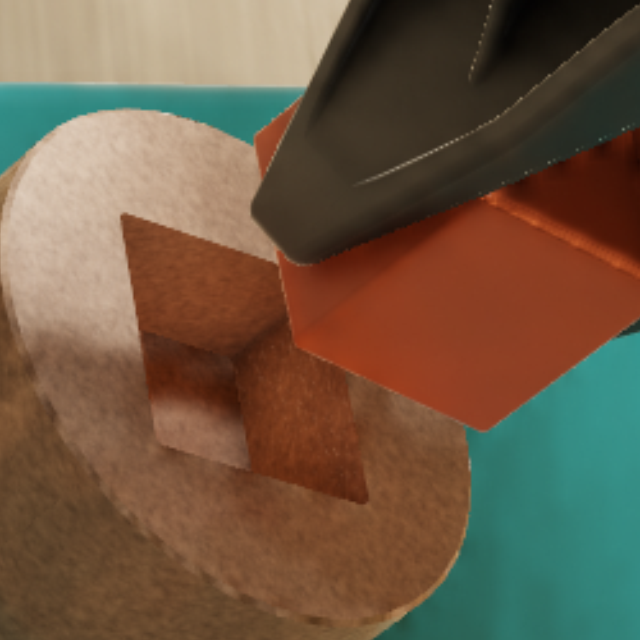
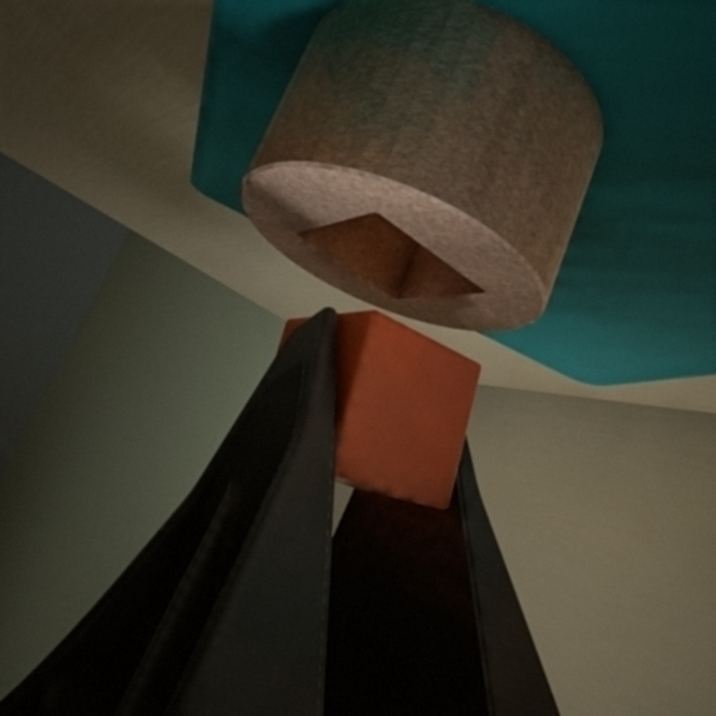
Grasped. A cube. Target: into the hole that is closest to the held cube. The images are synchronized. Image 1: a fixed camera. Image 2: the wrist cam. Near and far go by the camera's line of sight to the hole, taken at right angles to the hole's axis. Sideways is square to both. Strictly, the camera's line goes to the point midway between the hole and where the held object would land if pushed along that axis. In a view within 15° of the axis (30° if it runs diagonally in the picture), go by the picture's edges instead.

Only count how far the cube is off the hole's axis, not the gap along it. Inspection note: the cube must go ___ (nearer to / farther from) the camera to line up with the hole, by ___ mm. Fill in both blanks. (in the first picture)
Nearer to, 4.8 mm
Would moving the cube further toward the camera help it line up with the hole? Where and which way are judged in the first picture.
Yes
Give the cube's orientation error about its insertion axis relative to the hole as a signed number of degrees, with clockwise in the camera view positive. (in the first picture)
3°
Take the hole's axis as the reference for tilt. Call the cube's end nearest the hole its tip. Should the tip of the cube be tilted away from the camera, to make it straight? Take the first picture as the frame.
Yes
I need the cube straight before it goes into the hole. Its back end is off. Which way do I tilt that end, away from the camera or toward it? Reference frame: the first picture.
Toward the camera.
